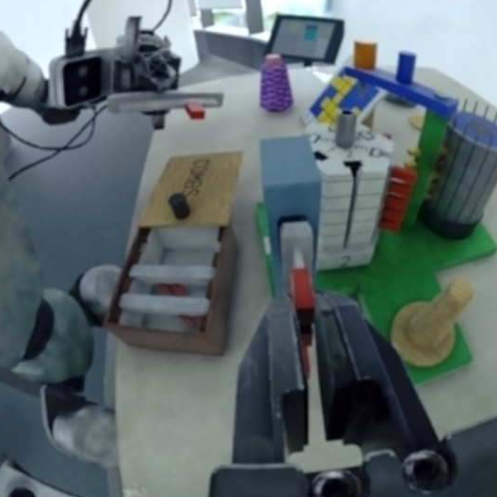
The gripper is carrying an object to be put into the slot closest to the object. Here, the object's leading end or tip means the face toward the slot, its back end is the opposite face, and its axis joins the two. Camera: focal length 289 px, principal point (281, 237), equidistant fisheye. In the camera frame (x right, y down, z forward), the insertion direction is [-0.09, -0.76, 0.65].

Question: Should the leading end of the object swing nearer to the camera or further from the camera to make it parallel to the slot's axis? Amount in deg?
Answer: 14.1 deg nearer
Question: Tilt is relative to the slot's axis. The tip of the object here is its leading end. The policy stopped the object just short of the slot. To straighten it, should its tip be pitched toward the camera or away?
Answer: Its tip should be pitched toward the camera.
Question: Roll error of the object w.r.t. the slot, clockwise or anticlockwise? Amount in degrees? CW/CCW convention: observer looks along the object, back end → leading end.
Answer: 1.5 deg clockwise
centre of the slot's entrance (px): (294, 273)
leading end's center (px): (296, 293)
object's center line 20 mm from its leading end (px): (300, 327)
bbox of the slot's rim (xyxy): [276, 214, 308, 310]
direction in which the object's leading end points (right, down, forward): [-0.05, -0.58, 0.81]
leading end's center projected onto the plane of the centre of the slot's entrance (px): (293, 271)
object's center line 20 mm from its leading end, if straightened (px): (301, 332)
